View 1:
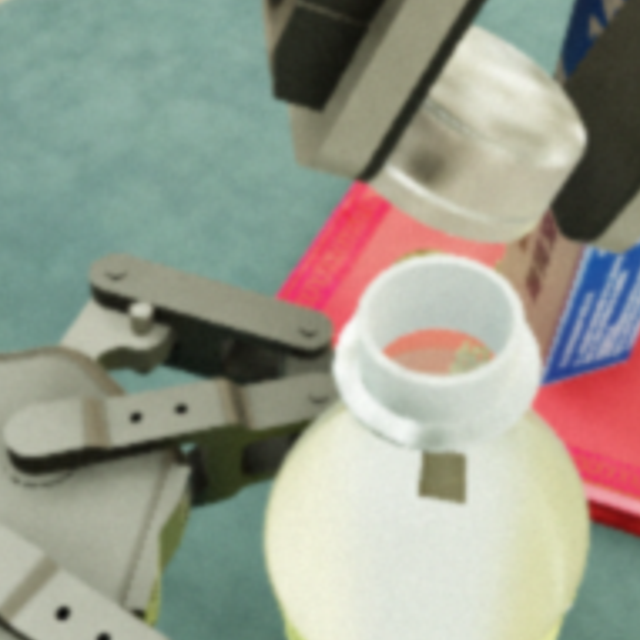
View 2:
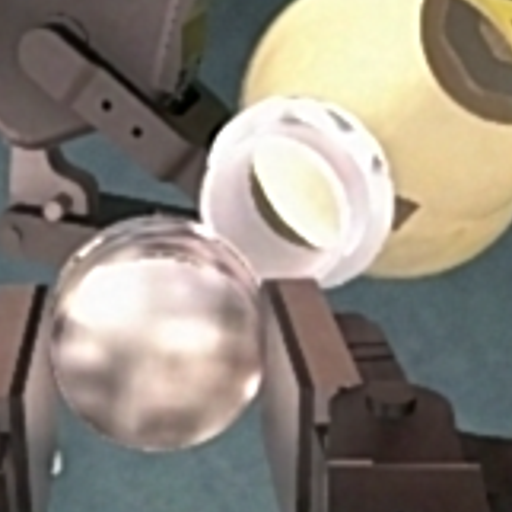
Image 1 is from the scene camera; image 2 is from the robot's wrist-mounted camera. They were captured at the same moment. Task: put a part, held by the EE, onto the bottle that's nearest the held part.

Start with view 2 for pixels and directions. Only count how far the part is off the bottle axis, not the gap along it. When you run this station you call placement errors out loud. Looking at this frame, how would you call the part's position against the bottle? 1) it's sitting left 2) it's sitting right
1
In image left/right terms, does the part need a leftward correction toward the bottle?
No
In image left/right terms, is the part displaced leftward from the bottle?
Yes
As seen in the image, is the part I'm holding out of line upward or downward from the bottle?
downward
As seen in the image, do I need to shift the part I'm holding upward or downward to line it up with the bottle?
upward
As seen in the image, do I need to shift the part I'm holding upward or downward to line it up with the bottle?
upward
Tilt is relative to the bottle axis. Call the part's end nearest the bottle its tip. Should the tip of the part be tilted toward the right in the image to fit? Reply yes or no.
yes
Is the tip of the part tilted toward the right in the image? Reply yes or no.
no
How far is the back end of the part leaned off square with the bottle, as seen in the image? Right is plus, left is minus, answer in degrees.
26°
